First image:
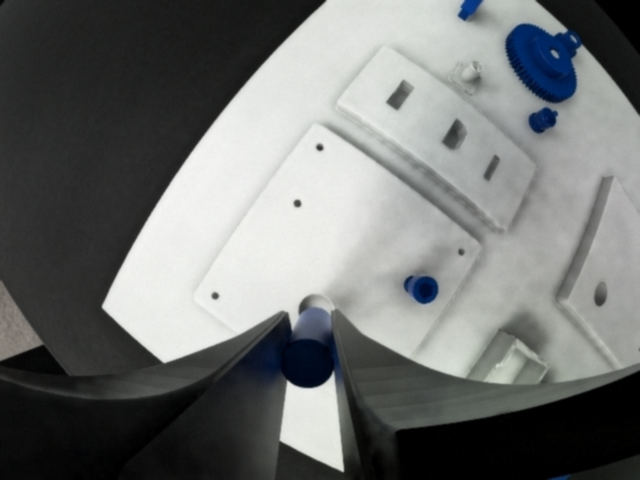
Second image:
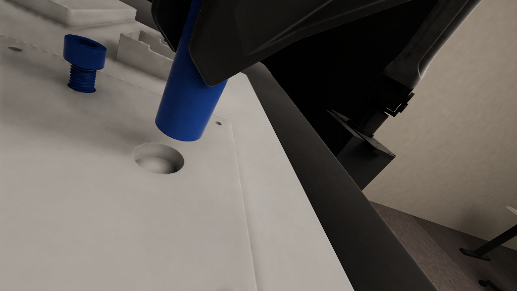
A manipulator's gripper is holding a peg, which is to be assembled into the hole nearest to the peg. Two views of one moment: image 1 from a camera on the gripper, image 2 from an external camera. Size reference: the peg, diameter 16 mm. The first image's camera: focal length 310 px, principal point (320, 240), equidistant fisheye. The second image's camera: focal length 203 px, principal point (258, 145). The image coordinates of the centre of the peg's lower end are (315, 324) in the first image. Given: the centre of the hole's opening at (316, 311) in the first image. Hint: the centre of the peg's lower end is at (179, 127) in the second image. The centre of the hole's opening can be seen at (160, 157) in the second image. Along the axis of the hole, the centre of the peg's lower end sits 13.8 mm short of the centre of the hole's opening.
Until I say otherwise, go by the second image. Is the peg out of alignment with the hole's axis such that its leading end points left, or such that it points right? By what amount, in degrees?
1.0° left
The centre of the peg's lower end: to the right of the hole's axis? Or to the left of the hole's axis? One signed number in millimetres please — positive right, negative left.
3
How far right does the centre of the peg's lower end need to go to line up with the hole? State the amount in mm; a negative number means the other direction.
-3
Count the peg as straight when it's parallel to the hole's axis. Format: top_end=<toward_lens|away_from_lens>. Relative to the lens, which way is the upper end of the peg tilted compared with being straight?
top_end=toward_lens
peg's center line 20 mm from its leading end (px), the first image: (312, 337)
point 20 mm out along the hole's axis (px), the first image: (316, 321)
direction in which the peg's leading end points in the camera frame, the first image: [0.03, 0.03, 1.00]
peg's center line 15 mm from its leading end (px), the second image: (194, 90)
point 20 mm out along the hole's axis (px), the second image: (175, 110)
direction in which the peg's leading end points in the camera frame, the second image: [-0.49, 0.74, 0.46]
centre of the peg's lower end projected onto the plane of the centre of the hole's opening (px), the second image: (168, 157)
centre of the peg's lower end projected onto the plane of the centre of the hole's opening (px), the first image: (315, 317)
